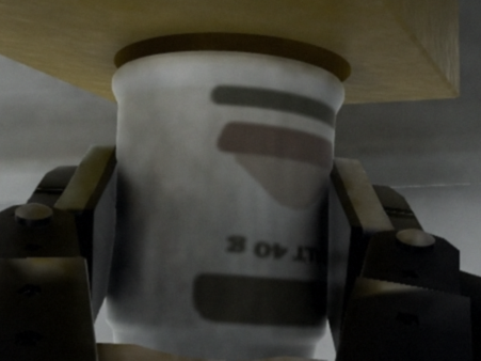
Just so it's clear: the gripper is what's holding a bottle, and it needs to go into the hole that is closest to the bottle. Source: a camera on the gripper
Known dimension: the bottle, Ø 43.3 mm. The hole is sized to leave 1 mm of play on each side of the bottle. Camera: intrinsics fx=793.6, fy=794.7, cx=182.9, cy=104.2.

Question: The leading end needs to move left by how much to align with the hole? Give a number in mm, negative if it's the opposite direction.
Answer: -0.6
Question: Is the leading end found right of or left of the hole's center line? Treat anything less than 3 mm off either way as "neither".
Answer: neither
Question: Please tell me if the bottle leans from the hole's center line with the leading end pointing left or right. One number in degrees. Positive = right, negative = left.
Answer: 0
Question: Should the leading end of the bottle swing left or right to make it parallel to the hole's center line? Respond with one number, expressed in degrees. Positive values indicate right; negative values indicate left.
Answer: 0
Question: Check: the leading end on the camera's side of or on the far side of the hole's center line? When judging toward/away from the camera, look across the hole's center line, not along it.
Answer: camera's side
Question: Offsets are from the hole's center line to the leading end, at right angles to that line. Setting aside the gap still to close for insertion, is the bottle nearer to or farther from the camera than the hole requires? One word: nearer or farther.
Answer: nearer
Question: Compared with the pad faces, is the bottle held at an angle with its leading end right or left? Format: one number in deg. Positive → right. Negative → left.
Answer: 0
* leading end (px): (227, 83)
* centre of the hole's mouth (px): (231, 69)
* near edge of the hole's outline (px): (233, 32)
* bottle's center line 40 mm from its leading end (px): (216, 302)
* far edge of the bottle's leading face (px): (226, 109)
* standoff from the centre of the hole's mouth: 3.4 mm
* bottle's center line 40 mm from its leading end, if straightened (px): (216, 302)
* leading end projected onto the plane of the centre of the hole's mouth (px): (228, 66)
